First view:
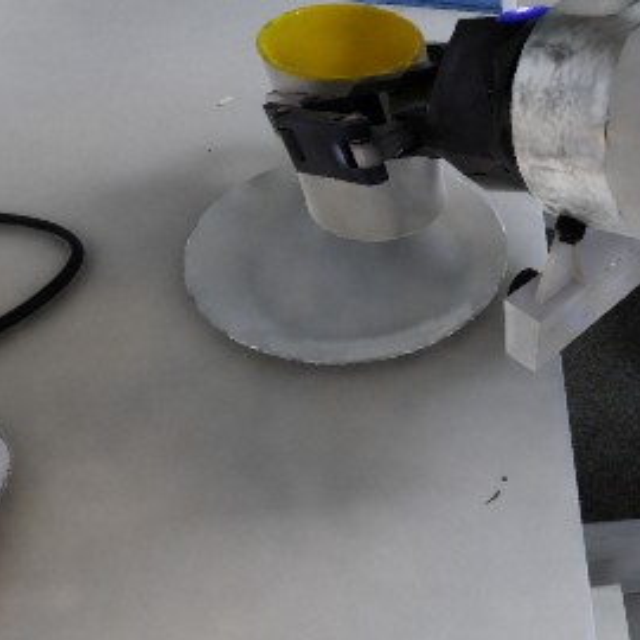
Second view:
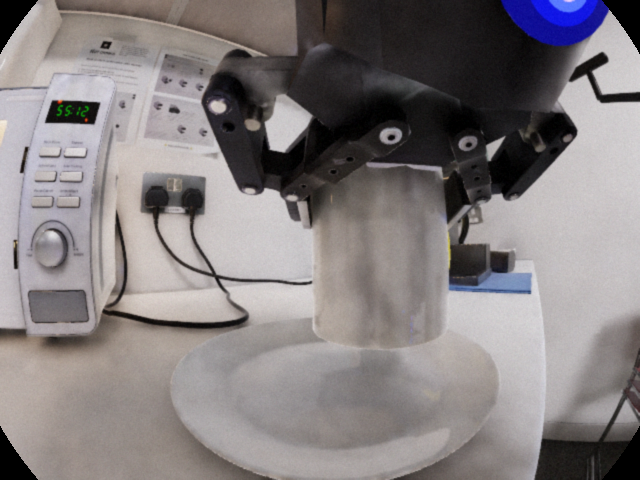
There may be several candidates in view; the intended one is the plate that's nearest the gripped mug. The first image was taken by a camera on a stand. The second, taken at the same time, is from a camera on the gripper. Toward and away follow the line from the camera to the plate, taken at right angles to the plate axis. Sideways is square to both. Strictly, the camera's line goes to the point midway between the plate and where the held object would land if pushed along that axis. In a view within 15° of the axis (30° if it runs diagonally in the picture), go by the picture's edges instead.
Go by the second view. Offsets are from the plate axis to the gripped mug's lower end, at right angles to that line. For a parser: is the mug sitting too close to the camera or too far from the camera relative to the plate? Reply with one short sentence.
It is too far from the camera.
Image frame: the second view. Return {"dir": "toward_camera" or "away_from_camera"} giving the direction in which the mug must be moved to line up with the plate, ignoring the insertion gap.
{"dir": "toward_camera"}
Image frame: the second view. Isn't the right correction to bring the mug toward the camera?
Yes
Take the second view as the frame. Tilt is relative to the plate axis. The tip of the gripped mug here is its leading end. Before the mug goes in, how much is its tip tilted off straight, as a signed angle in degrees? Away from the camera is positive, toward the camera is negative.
-2.5°
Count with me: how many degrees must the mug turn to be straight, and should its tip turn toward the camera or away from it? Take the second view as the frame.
2.5 degrees, away from the camera.
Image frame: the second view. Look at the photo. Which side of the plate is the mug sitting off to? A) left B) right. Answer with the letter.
B
